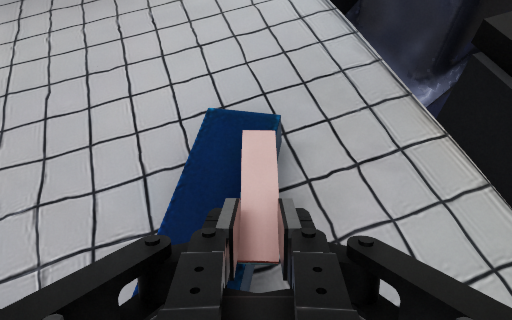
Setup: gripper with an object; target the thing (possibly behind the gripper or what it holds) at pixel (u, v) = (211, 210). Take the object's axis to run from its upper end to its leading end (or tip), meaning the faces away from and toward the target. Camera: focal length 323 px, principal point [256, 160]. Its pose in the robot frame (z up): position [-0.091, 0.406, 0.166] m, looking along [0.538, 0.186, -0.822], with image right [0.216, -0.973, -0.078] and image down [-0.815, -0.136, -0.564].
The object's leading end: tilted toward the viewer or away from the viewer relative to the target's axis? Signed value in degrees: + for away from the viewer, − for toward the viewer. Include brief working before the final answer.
If it were straight, the object would be seen about 29° from end-on
It's seen about 21° from end-on
Its upper end leans 29 - 21 = 8° toward the viewer, so its leading end points away from the viewer
=> 8
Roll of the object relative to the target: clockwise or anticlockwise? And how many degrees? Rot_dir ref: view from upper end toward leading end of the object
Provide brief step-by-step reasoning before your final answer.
Across its leading end, its midline runs from [240, 193] to [277, 193]
Matched to the target, that would run from [241, 190] to [276, 197]
So it's rolled about 11° anticlockwise
=> anticlockwise, 11°
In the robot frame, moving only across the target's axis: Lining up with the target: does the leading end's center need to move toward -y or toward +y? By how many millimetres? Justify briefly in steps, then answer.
Move to the right ≈ -27.8 mm, along [0.49, -0.87, 0.00]
Move away from the viewer ≈ 6.8 mm, along [0.87, 0.49, 0.00]
y: -27.8 × -0.87 + 6.8 × 0.49 = 27.5 mm
=> +y, 27.5 mm
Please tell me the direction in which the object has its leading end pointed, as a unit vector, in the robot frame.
[0.12, 0.08, -0.99]
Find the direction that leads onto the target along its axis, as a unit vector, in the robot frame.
[0.00, 0.00, -1.00]
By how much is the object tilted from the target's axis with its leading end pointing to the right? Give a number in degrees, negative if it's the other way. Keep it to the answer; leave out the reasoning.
-1
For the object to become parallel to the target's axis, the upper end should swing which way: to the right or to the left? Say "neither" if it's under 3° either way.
neither
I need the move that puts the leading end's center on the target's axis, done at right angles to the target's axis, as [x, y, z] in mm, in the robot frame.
[-7.7, 27.6, 0.0]
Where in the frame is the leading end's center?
[258, 193]
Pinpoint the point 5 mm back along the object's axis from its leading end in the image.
[258, 190]
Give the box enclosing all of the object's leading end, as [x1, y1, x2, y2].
[238, 134, 278, 265]
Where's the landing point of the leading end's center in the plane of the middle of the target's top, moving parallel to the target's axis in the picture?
[260, 206]
